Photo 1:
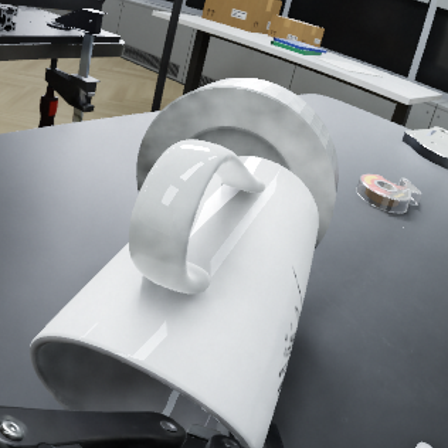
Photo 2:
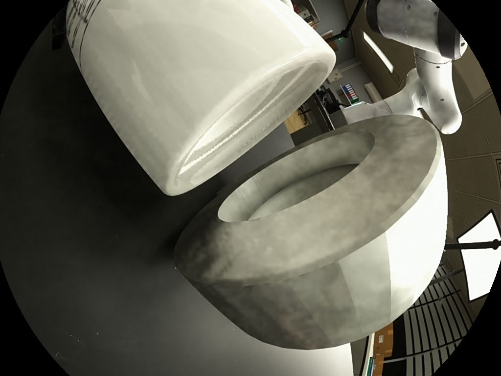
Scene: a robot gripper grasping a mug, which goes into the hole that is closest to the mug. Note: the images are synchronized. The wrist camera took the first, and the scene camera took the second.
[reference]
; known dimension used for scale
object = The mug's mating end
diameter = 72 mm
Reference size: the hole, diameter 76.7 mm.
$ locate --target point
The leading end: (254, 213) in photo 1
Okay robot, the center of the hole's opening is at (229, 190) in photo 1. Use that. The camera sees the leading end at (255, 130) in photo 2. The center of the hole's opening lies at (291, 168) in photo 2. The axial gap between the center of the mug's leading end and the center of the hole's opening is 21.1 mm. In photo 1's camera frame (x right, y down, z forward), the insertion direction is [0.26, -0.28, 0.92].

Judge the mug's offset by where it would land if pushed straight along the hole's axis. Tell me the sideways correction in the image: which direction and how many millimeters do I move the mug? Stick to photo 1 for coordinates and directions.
Left, 20.0 mm

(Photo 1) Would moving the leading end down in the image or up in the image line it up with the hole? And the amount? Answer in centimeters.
up, 0.25 cm

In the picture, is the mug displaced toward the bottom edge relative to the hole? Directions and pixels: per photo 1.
Yes

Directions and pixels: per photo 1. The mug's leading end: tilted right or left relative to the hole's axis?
right

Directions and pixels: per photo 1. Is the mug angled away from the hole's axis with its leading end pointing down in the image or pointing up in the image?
up

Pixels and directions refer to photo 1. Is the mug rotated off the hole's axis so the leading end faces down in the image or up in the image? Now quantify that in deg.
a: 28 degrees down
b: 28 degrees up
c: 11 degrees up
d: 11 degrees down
c
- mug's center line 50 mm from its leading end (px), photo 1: (219, 276)
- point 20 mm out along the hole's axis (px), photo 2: (269, 128)
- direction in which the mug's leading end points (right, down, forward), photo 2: [0.63, 0.77, 0.06]
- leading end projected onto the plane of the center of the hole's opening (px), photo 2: (286, 185)
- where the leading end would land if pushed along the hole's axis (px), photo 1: (263, 198)

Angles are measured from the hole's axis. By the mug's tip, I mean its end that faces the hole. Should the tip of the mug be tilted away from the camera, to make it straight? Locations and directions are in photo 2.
Yes

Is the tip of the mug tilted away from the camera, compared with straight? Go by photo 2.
No
